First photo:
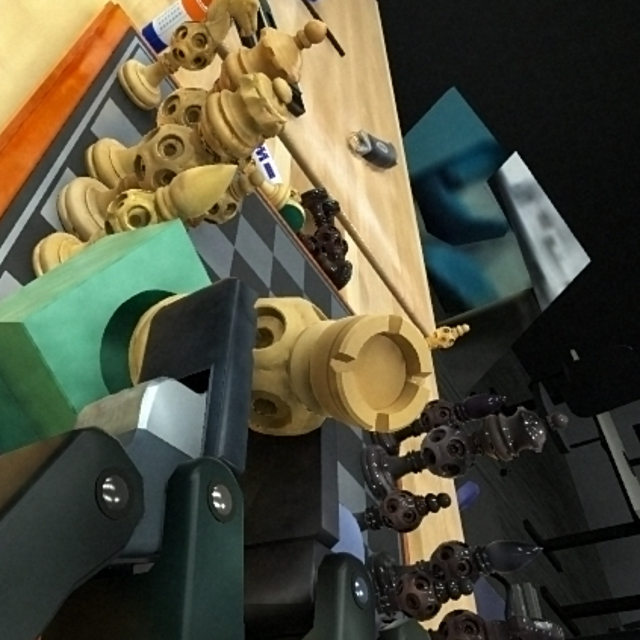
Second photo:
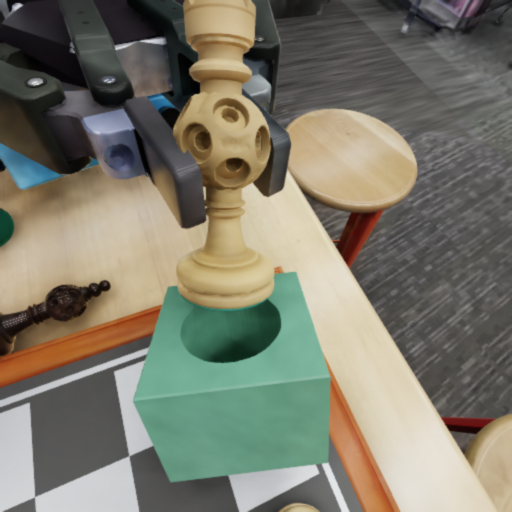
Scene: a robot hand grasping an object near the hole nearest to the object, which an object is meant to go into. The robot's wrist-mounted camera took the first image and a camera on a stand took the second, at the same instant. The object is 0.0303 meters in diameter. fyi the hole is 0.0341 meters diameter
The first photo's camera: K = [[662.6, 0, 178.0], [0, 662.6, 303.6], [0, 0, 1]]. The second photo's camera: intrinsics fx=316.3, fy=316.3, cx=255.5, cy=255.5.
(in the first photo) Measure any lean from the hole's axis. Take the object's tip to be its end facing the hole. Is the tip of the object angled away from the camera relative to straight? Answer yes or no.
yes

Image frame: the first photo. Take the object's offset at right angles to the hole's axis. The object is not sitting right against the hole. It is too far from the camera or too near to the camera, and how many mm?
Too near to the camera, by 0.9 mm.

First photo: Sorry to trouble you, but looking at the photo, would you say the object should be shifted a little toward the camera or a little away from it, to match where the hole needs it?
away
